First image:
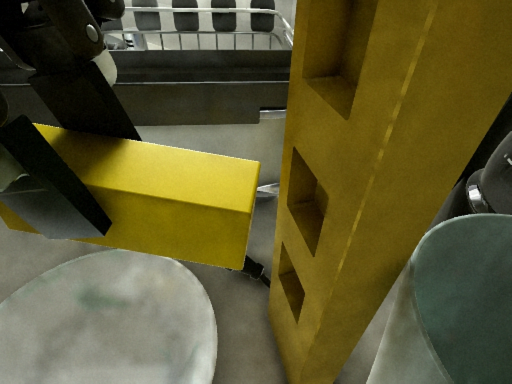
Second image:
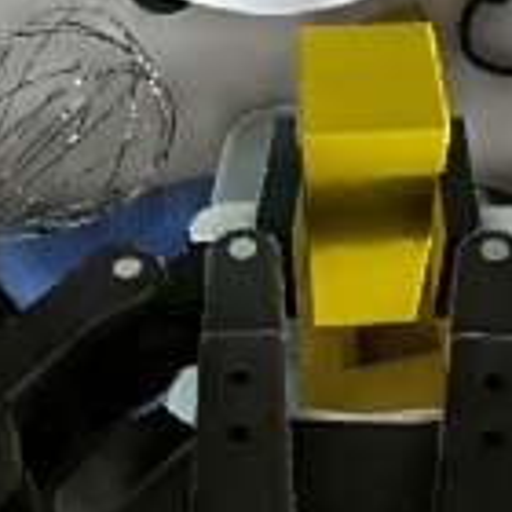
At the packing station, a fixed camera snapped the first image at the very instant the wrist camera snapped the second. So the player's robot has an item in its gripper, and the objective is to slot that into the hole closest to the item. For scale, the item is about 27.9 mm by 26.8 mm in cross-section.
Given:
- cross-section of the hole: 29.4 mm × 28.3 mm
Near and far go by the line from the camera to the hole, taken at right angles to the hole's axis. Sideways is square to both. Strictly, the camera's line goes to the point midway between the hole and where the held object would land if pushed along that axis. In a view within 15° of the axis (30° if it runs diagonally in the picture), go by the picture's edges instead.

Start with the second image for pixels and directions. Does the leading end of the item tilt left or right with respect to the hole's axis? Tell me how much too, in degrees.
Left, 17°
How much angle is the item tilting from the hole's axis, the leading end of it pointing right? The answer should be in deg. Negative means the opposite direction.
-17
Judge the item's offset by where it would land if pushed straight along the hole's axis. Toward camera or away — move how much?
2.0 mm toward the camera.
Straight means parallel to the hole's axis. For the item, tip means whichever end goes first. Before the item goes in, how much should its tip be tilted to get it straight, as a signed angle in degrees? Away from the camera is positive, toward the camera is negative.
-17°
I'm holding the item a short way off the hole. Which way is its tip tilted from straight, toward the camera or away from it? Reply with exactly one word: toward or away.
away
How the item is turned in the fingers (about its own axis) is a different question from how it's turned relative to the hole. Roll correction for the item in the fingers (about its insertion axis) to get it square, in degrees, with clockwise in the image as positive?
5°
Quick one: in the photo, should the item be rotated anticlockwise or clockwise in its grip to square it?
It should be rotated clockwise in its grip.
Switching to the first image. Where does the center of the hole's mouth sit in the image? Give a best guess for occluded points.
(303, 201)
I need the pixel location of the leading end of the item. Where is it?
(252, 216)
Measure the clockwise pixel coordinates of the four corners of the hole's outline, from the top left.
(293, 144), (329, 197), (313, 258), (286, 204)
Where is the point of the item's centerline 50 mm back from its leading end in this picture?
(109, 191)
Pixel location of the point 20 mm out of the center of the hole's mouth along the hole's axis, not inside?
(248, 211)
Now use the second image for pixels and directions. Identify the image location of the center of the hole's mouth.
(386, 315)
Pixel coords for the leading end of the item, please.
(360, 278)
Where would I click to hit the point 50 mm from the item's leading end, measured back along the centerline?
(365, 174)
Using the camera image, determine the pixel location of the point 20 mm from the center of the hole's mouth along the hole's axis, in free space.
(360, 282)
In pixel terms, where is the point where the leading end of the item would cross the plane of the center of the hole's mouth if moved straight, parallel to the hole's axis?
(385, 309)
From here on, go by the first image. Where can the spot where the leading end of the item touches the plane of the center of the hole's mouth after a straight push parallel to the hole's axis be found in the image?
(303, 206)
